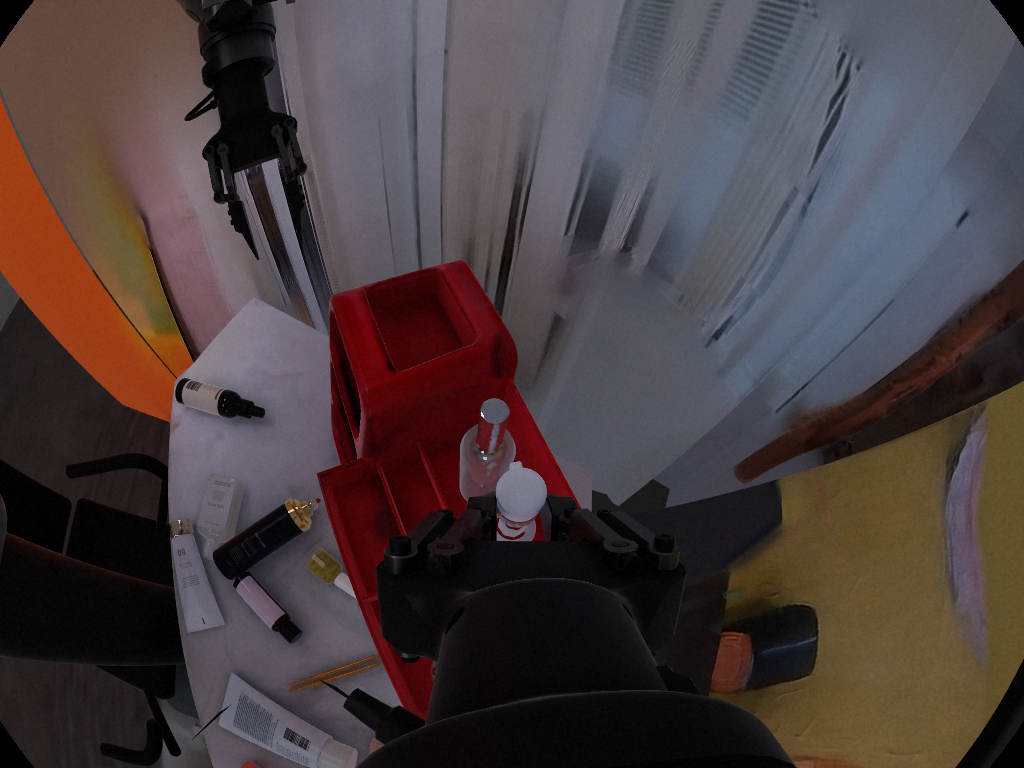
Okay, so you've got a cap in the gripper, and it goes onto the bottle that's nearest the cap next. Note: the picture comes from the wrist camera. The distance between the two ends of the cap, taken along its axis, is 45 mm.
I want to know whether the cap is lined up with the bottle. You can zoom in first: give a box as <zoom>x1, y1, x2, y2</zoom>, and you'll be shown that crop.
<zoom>460, 450, 570, 560</zoom>
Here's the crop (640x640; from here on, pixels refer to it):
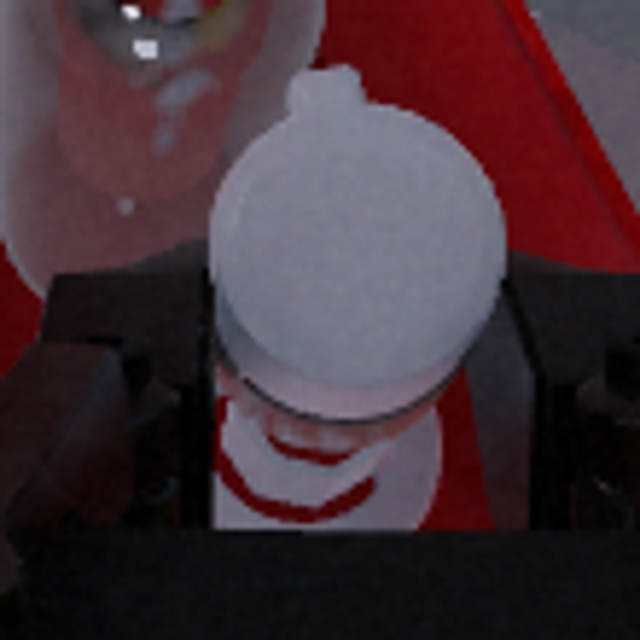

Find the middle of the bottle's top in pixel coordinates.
x=319, y=397

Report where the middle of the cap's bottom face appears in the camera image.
x=333, y=326

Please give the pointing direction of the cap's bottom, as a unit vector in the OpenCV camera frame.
[-0.03, 0.43, 0.90]

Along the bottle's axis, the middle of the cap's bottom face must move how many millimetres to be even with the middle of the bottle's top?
Hard to tell from nearly end-on: probably 28 to 58 mm. A side view would settle it.

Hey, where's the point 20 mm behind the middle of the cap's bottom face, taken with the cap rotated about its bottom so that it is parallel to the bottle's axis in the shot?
x=361, y=269

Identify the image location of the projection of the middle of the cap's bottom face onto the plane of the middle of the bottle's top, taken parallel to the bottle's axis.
x=276, y=436

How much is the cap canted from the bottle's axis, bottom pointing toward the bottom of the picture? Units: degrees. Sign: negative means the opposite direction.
-6

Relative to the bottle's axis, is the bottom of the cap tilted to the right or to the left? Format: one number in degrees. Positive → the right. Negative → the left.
5

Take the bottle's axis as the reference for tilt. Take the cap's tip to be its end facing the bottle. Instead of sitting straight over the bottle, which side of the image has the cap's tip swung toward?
Right

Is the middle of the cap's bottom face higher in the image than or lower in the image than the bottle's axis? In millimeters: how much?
4.9 mm lower

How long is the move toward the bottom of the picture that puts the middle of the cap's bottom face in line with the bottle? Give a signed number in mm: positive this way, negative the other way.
-4.9
